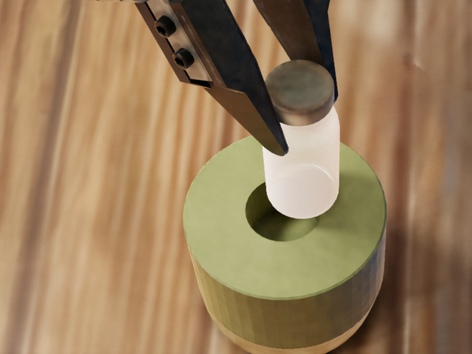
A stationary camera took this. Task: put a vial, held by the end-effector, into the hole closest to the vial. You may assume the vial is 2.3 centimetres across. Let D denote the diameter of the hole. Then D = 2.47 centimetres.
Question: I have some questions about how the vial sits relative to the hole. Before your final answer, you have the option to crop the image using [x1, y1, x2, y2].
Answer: [200, 50, 440, 290]
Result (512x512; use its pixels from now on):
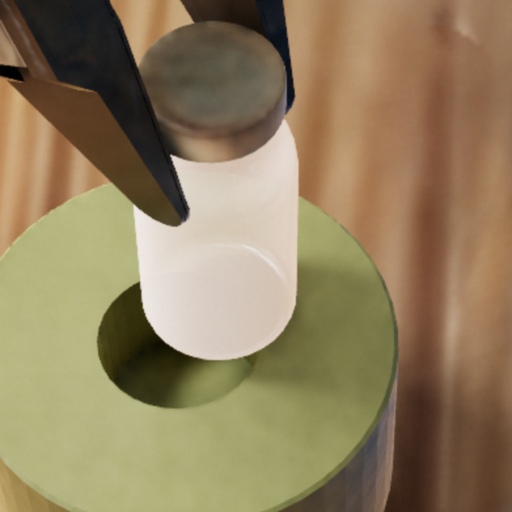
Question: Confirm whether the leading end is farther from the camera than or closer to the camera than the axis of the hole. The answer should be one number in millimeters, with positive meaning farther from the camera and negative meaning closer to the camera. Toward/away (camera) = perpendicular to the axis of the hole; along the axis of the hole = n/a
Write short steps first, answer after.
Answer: Leading end at (219, 300), hole at (178, 338)
Gap along the axis ≈ 2.8 mm
Pushed straight in, it lands at (219, 311)
Its miss has a component of 23.4 px farther from the camera
Scale that way ≈ 5.46 px/mm
Offset = 23.4 / 5.46 = 4.3 mm
Answer: 4.3
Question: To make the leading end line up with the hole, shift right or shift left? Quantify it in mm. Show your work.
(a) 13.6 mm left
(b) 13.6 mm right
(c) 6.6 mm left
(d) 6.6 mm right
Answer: Leading end at (219, 300), hole at (178, 338)
Gap along the axis ≈ 2.8 mm
Pushed straight in, it lands at (219, 311)
Its miss has a component of 43.4 px right
Scale that way ≈ 6.61 px/mm
Offset = 43.4 / 6.61 = 6.6 mm
Answer: c
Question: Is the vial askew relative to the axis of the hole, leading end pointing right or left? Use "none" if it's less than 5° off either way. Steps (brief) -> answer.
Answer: Leading end at (219, 300)
50 mm back along its center line: (210, 83)
If it were straight, that would be at (202, 83)
The difference has a component of 8.1 px right
At about 7.67 px/mm, that's 8.1 / 7.67 = 1.1 mm
Its tail end leans asin(1.1 / 50) = 1° that way, so its leading end points left
Answer: none
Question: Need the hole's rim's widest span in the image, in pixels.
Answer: 164 px
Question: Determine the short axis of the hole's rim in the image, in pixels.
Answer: 136 px
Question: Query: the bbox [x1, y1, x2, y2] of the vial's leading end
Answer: [143, 240, 294, 364]
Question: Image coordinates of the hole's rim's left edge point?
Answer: (96, 345)
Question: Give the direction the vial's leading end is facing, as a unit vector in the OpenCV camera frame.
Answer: [0.08, 0.58, 0.81]
